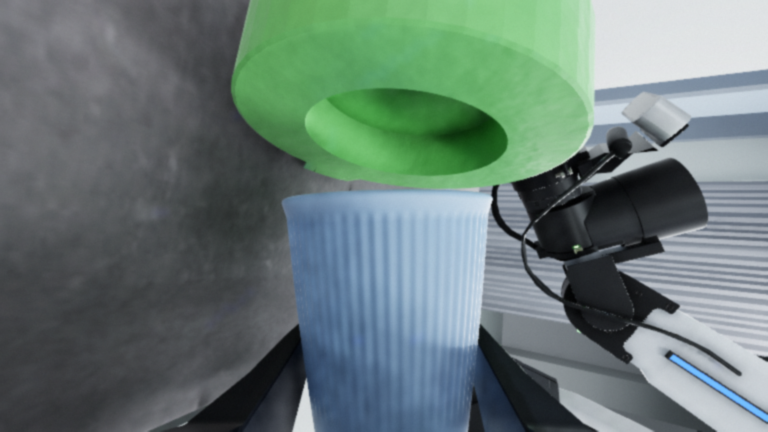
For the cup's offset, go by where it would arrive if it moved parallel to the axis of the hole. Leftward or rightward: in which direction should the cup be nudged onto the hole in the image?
Rightward
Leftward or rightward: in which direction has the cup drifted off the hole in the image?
Leftward
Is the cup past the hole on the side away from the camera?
No
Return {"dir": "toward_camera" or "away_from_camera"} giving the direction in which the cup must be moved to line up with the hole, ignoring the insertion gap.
{"dir": "away_from_camera"}
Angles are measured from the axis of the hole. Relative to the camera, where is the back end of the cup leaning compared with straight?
Away from the camera
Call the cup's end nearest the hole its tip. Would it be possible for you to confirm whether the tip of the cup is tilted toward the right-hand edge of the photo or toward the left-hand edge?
It is tilted toward the left-hand edge.
